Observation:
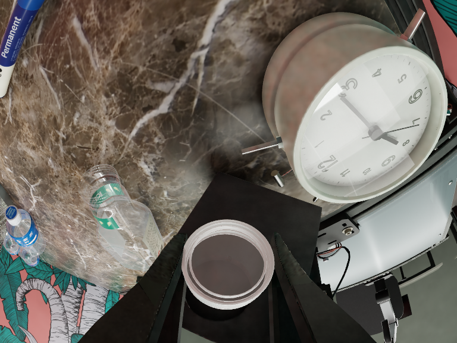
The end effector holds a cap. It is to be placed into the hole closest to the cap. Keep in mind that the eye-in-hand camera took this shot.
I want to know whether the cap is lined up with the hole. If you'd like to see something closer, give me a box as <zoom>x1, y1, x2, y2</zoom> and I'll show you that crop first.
<zoom>140, 190, 290, 340</zoom>
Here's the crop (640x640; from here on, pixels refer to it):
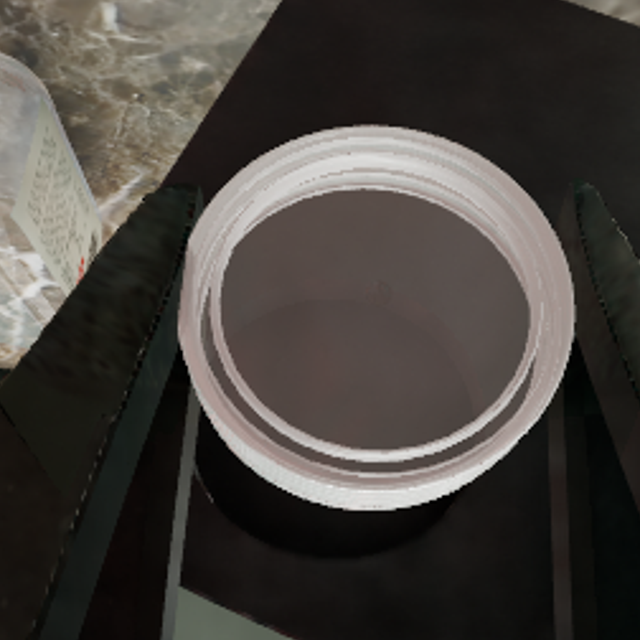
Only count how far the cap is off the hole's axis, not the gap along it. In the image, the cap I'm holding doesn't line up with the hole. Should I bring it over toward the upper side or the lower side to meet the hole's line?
lower
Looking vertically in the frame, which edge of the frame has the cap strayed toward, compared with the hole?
The top edge
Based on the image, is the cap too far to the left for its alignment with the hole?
No
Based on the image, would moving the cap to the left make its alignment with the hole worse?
No
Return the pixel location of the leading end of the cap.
(368, 337)
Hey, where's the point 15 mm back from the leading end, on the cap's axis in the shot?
(378, 295)
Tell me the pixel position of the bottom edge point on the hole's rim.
(331, 559)
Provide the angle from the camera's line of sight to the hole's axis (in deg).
13°
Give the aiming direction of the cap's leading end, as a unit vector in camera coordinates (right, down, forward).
[-0.07, 0.69, 0.72]
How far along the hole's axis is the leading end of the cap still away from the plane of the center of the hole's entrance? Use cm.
Can't tell exactly from nearly end-on: probably 1.70 to 3.20 cm. A side view would help.
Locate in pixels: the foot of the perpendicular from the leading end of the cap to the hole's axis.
(336, 360)
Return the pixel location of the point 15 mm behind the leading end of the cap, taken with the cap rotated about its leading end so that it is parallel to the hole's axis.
(376, 292)
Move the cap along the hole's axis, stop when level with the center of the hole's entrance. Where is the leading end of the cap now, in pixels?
(359, 394)
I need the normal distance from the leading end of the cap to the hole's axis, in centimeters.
0.46 cm
